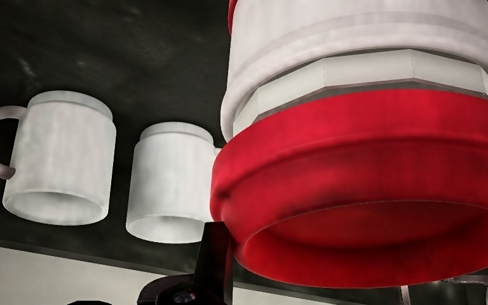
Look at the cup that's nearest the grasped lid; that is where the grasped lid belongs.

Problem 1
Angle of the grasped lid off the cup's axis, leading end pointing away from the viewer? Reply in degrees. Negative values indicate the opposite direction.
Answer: 1.4

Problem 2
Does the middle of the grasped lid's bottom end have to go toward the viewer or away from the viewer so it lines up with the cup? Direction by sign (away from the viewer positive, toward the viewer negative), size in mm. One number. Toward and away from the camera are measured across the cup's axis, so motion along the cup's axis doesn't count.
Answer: 5

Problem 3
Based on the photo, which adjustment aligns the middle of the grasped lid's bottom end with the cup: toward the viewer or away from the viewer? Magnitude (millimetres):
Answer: 5 mm away
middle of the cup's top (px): (367, 152)
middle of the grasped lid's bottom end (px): (367, 176)
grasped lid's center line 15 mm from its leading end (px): (372, 225)
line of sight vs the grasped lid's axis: 65.4°
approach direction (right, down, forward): [0.00, -0.90, 0.44]
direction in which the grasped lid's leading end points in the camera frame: [0.00, -0.89, 0.46]
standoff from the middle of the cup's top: 10 mm
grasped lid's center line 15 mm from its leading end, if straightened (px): (372, 225)
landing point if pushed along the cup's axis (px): (364, 146)
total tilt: 1.5°
